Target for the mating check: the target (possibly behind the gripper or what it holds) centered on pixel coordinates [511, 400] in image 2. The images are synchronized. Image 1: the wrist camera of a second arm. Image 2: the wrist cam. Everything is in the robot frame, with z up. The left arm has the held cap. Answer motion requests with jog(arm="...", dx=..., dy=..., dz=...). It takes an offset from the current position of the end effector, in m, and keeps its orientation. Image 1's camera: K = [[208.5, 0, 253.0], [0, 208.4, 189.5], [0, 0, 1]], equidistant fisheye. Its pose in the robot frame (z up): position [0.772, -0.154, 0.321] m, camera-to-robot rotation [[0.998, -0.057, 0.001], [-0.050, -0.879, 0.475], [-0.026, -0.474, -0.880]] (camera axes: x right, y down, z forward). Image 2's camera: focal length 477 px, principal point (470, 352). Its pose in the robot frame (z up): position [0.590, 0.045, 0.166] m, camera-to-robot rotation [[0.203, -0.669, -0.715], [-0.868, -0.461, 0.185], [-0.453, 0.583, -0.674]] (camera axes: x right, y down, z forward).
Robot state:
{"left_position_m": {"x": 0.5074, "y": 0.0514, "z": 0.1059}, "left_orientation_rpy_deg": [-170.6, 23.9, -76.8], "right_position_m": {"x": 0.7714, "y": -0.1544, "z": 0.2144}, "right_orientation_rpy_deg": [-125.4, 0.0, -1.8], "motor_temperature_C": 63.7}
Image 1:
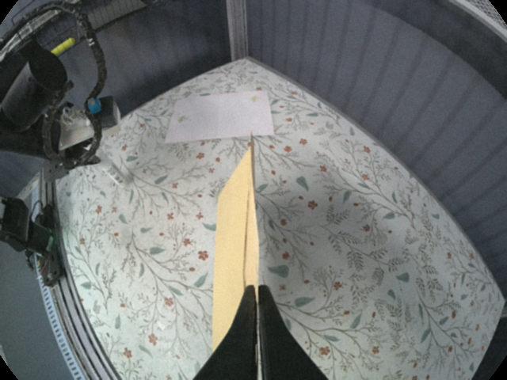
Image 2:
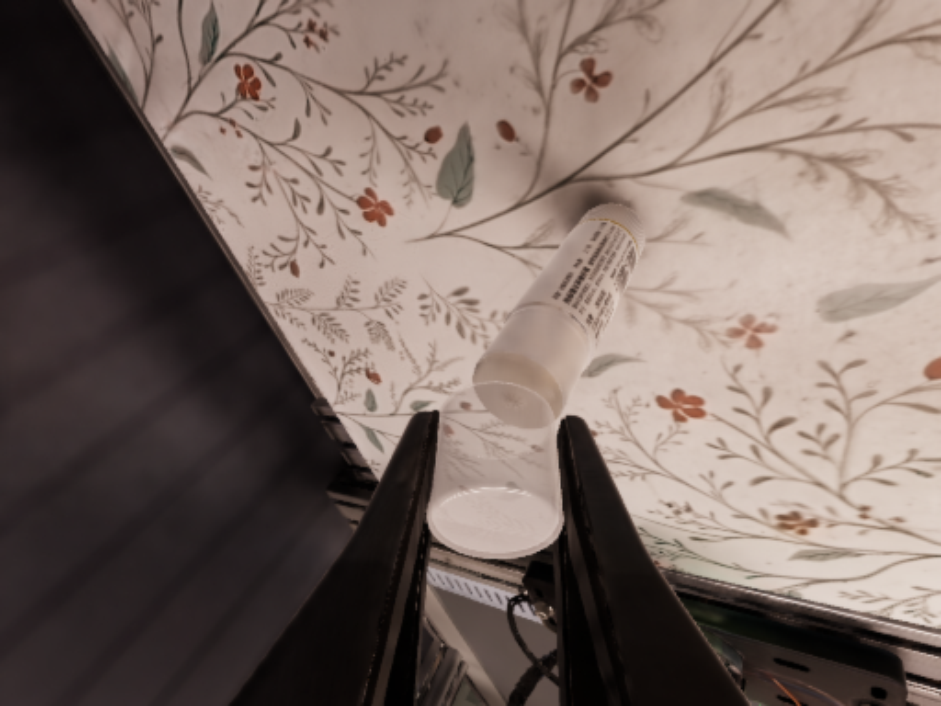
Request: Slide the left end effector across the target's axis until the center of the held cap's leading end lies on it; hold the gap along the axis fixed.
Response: jog(arm="left", dx=0.0003, dy=-0.0003, dz=0.0000)
